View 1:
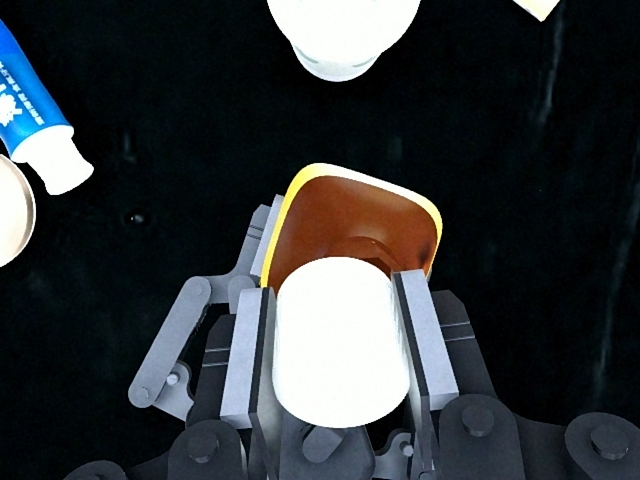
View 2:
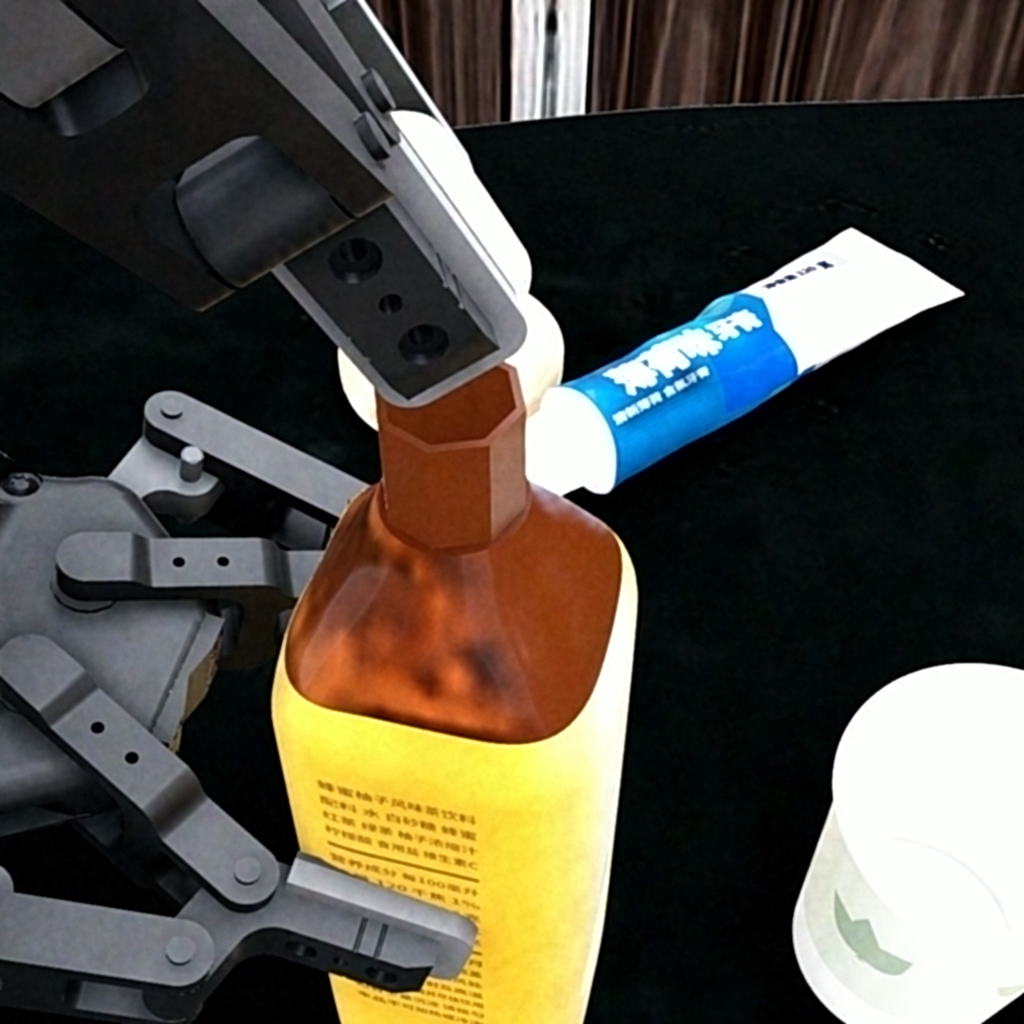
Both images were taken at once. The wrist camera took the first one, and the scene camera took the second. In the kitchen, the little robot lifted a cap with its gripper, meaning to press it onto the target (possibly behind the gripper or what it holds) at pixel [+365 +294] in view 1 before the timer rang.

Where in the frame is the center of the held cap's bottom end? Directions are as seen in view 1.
[336, 304]
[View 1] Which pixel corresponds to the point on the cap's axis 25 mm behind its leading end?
[342, 384]
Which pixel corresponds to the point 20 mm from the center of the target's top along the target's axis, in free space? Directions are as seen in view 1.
[372, 314]
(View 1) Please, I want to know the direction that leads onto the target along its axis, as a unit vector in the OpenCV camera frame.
[-0.01, -0.13, 0.99]
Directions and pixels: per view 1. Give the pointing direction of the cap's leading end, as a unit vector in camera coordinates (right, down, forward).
[-0.02, -0.57, 0.82]
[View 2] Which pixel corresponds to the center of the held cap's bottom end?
[442, 306]
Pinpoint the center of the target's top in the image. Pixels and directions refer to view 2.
[449, 395]
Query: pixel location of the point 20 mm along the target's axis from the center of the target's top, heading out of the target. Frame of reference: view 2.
[444, 291]
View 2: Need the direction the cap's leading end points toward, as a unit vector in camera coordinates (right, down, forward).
[0.45, 0.54, 0.71]
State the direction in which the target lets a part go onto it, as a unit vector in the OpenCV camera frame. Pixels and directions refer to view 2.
[0.00, 0.66, 0.75]
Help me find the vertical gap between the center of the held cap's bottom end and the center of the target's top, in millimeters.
10.7 mm
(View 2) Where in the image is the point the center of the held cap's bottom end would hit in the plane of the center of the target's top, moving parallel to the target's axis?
[445, 359]
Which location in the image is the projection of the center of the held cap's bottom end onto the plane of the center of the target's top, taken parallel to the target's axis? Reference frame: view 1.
[335, 294]
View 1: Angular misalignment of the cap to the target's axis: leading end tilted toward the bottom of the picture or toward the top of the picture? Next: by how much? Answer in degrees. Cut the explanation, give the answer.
up, 27°
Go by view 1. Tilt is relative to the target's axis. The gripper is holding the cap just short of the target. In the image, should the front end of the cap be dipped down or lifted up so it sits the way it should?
down
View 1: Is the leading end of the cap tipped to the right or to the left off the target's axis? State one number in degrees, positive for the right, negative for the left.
-1
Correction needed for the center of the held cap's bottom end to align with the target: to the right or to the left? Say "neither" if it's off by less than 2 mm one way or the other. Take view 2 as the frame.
neither
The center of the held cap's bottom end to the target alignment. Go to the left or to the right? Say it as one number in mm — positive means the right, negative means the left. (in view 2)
0.3
